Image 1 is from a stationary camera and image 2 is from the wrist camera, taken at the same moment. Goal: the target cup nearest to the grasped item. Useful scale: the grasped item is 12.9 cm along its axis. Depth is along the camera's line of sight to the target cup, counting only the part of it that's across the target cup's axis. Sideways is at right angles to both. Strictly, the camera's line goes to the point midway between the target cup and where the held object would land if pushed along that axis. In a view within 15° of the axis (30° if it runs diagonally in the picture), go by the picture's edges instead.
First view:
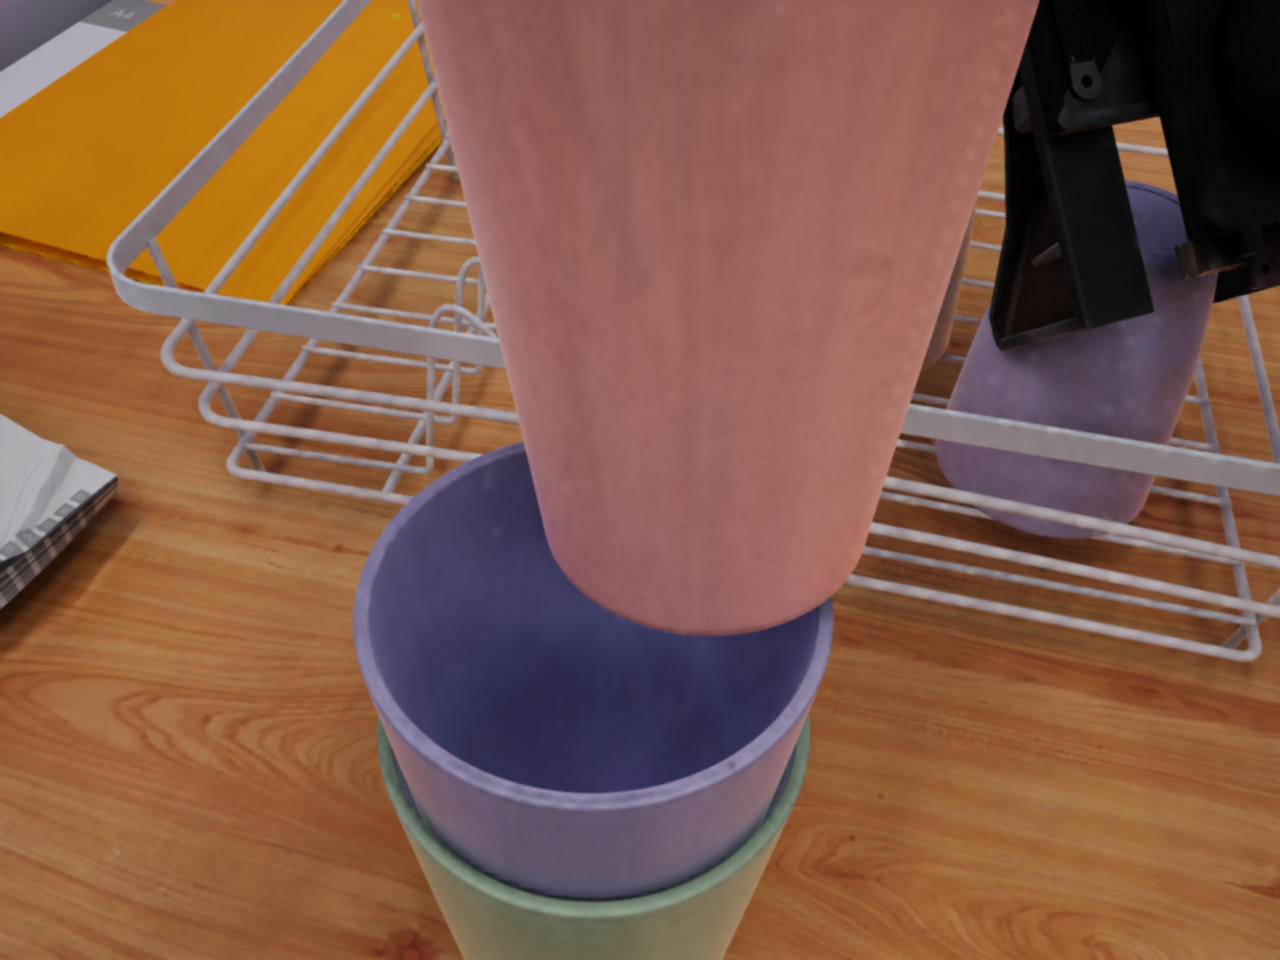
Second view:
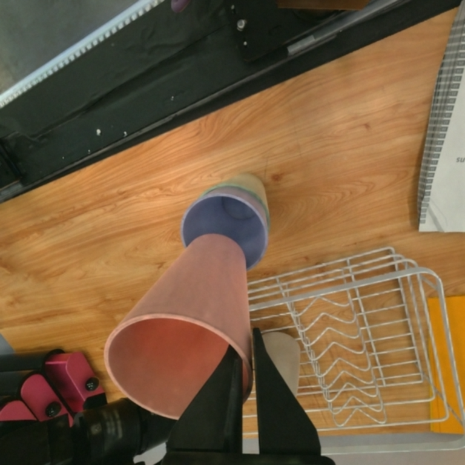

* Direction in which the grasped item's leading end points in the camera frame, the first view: [0.01, 0.75, 0.66]
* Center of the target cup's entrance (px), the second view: (223, 237)
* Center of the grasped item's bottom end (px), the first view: (704, 521)
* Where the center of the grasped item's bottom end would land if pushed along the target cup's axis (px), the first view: (703, 531)
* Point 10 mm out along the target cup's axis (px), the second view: (220, 241)
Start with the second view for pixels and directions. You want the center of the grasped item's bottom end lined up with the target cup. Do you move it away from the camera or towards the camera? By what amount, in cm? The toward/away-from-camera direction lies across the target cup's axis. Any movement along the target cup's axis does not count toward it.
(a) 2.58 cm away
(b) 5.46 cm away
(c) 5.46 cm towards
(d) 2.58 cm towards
d
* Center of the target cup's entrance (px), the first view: (595, 593)
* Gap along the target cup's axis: 0.29 cm
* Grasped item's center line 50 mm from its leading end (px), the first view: (711, 300)
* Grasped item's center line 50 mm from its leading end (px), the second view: (205, 290)
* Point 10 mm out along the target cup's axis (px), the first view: (595, 557)
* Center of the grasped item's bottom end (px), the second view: (215, 260)
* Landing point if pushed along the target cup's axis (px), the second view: (216, 258)
